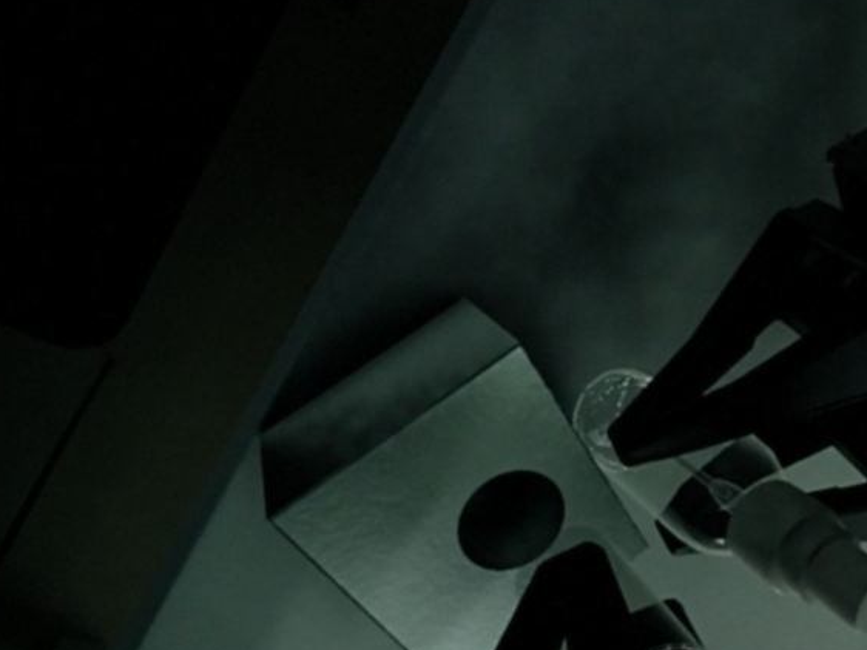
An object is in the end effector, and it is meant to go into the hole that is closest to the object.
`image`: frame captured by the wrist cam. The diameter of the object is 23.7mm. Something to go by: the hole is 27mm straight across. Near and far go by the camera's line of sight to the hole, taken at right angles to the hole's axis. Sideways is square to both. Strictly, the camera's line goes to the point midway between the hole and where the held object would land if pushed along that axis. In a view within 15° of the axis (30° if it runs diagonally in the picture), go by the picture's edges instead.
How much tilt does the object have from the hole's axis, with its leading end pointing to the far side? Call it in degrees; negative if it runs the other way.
1
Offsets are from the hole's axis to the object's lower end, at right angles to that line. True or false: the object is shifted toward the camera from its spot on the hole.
False
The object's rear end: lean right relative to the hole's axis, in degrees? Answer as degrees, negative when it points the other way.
0
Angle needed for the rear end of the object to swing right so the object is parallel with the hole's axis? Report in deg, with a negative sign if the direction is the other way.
0
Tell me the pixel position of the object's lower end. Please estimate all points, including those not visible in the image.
[567, 576]
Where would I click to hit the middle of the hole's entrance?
[512, 521]
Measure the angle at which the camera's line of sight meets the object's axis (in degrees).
40 degrees
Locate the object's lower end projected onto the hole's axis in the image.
[550, 576]
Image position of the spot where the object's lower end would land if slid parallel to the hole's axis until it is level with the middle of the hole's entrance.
[528, 522]
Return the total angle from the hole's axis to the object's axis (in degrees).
1 degree
